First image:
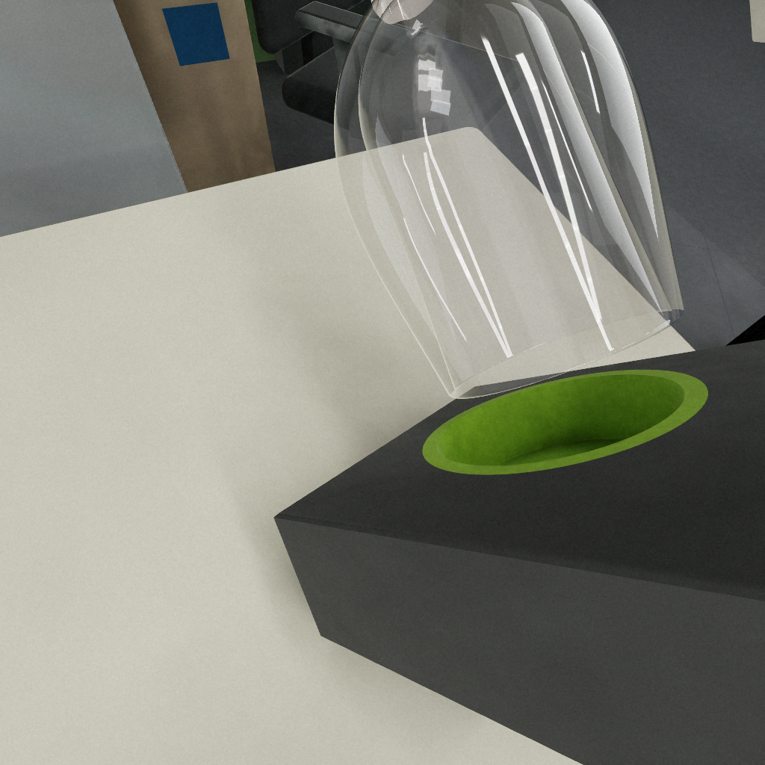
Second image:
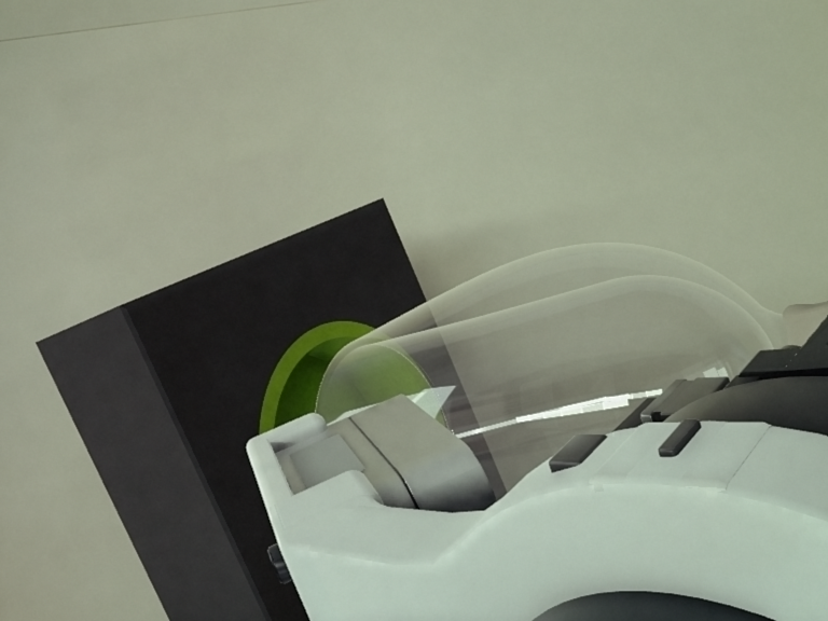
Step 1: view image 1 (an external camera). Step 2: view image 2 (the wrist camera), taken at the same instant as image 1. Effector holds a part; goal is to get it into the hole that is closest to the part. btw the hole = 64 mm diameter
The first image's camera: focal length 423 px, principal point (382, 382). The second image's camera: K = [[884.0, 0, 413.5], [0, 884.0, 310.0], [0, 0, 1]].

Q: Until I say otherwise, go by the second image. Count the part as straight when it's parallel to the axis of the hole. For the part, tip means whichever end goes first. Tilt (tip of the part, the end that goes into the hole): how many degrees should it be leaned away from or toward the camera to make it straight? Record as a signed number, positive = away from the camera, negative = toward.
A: 5°
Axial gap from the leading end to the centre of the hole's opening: 16.4 mm
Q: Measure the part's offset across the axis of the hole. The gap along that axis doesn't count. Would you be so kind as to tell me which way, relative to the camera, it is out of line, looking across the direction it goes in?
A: Toward the camera
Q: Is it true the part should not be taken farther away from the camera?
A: No
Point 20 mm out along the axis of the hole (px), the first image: (526, 345)
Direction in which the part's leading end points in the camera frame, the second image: [-0.80, 0.27, 0.54]
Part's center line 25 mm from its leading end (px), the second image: (476, 430)
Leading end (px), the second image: (391, 450)
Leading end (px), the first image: (554, 355)
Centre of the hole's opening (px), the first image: (546, 413)
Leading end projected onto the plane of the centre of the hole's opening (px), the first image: (571, 414)
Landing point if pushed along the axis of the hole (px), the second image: (345, 459)
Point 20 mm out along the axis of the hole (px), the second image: (423, 443)
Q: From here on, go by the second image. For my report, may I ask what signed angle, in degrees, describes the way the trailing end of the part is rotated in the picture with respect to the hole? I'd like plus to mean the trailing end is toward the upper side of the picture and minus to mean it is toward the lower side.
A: +2°
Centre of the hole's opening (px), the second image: (366, 454)
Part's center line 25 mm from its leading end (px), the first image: (517, 264)
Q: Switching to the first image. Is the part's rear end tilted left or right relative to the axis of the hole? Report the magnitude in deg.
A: 5° left
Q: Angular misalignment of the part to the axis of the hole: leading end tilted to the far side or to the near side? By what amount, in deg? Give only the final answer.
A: 2° to the near side
